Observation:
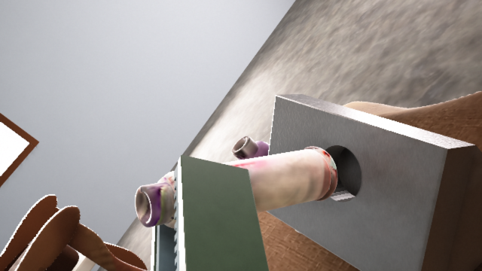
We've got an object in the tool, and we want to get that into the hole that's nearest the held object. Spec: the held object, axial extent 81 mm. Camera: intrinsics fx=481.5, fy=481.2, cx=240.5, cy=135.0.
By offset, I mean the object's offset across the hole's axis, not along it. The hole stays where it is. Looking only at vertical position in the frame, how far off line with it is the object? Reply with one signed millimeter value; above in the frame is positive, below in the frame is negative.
+1.6 mm
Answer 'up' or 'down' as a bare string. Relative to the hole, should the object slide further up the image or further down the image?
down
